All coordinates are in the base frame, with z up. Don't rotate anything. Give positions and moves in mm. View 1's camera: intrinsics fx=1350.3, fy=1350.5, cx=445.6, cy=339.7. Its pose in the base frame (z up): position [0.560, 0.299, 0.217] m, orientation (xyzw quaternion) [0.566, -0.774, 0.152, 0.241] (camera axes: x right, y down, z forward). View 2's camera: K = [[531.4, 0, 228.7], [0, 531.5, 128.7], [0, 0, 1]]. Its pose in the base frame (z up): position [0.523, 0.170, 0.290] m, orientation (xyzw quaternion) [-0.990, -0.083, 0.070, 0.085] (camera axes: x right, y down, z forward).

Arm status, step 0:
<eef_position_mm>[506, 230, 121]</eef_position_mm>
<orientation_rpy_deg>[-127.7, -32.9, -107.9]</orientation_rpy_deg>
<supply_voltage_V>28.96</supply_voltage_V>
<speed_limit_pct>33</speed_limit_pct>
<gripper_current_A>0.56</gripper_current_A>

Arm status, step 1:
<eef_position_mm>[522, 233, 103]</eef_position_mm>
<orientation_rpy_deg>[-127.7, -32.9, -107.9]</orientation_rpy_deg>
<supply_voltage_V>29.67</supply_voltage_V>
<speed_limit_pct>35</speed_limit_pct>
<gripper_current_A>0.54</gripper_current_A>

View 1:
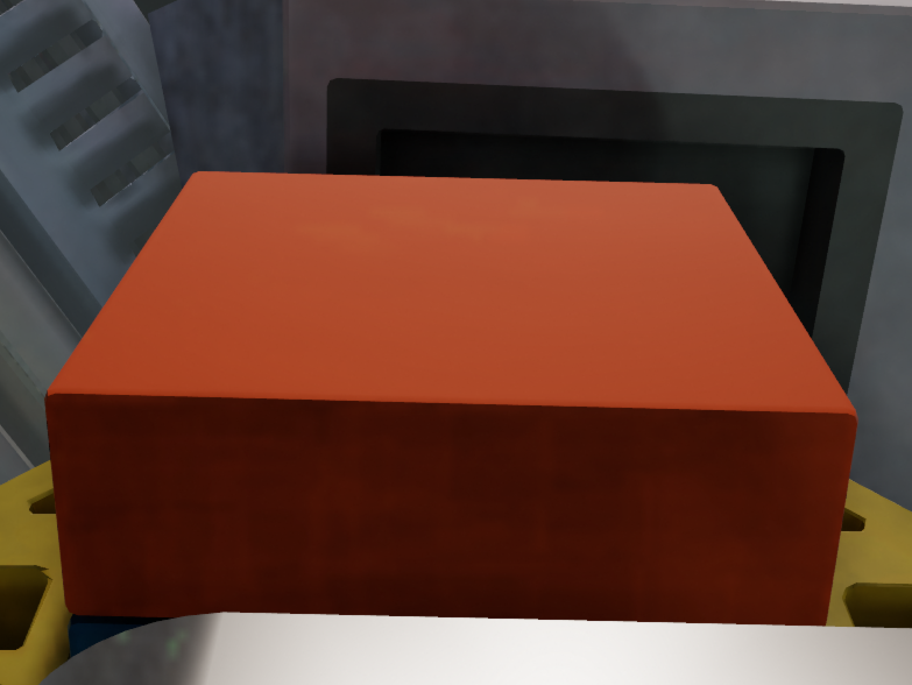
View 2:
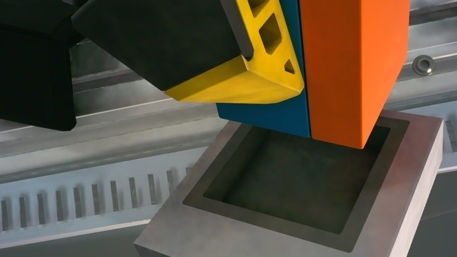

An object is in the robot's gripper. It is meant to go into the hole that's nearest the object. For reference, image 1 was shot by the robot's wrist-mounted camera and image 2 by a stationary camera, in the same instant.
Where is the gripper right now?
[522, 233, 103]

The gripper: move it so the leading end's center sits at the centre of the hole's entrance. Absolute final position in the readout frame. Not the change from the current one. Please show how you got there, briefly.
Now at [522, 233, 103]
Move by [-2, -28, -9]
x: 522 - 2 = 520
y: 233 - 28 = 205
z: 103 - 9 = 94
=> [520, 205, 94]

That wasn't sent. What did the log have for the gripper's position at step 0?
[506, 230, 121]

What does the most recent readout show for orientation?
[-127.7, -32.9, -107.9]
